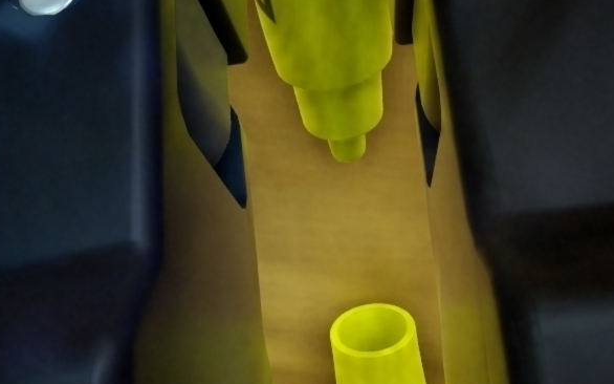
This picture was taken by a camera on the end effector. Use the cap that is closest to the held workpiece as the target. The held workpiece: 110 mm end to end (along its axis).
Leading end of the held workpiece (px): (350, 161)
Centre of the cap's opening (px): (372, 328)
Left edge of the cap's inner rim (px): (337, 333)
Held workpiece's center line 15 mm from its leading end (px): (337, 82)
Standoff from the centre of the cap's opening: 35 mm
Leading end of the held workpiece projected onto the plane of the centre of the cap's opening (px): (376, 334)
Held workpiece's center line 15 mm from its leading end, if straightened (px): (336, 68)
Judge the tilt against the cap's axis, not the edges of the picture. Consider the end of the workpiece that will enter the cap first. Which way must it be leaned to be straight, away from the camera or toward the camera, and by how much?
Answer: Toward the camera, 19°
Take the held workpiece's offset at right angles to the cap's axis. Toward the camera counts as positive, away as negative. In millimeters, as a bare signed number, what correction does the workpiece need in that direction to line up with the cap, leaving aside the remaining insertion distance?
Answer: -2
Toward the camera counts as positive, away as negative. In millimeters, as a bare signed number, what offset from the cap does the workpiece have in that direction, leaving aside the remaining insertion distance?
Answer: 2
